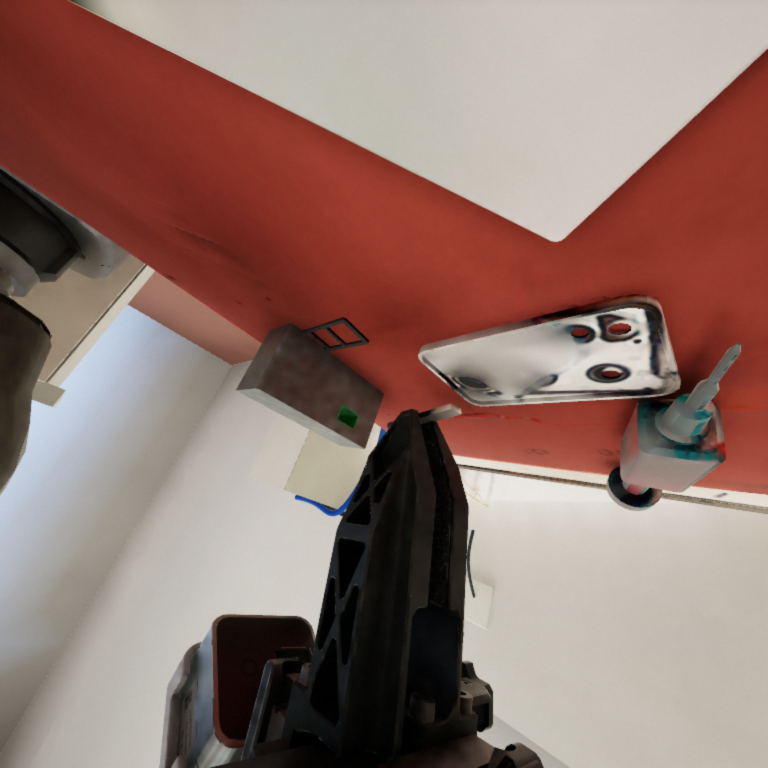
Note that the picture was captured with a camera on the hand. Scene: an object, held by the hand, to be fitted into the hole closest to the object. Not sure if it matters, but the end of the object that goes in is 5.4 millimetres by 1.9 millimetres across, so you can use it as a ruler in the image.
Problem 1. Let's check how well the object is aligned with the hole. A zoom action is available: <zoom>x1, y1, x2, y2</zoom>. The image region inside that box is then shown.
<zoom>310, 360, 460, 510</zoom>
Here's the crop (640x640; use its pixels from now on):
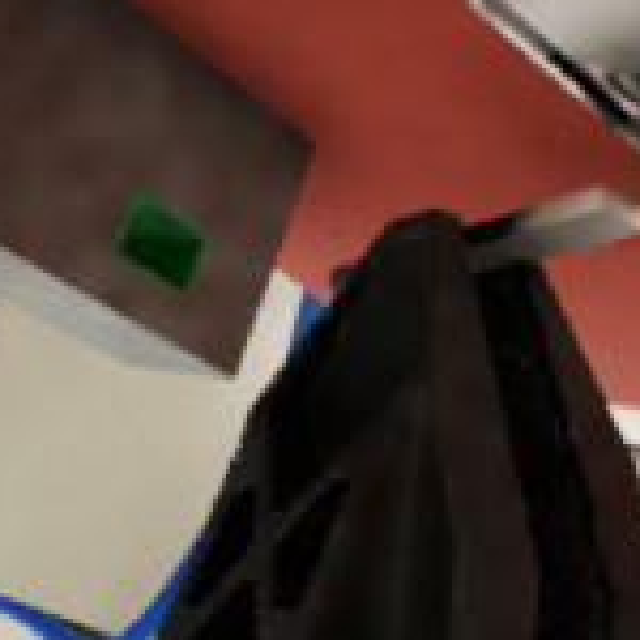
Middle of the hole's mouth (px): (162, 244)
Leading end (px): (340, 290)
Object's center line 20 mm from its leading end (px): (513, 242)
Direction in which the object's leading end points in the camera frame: [-0.67, 0.29, 0.68]
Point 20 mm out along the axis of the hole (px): (303, 248)
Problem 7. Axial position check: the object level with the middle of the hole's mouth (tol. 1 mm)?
No
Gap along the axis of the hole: 23.1 mm
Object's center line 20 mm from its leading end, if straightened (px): (525, 301)
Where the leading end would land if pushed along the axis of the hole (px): (175, 280)
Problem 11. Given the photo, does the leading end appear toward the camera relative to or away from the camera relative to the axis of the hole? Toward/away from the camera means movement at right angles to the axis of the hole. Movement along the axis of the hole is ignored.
Away
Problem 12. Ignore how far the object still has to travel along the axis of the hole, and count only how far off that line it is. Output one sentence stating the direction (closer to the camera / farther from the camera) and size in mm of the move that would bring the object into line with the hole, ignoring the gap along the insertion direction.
Move it 1.9 mm closer to the camera.
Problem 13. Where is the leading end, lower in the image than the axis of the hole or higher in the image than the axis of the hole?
Lower
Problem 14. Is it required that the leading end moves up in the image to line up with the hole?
Yes
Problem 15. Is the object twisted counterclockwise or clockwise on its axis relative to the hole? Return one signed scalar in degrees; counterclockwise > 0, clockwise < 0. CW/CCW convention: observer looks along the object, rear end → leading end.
9.4
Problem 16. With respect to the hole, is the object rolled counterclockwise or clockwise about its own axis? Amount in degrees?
9.4° counterclockwise
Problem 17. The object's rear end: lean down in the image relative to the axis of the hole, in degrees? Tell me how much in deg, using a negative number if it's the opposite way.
-13.2
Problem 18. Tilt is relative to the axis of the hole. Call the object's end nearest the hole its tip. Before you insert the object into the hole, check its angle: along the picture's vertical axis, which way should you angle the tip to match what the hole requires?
Up
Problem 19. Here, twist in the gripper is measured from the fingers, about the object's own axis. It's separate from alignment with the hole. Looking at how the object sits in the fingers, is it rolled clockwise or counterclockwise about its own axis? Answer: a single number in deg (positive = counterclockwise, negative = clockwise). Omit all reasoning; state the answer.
5.8
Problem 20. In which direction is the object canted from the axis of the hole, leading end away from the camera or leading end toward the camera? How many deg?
3.0° away
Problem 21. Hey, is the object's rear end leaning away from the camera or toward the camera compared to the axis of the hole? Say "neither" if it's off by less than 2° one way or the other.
Toward
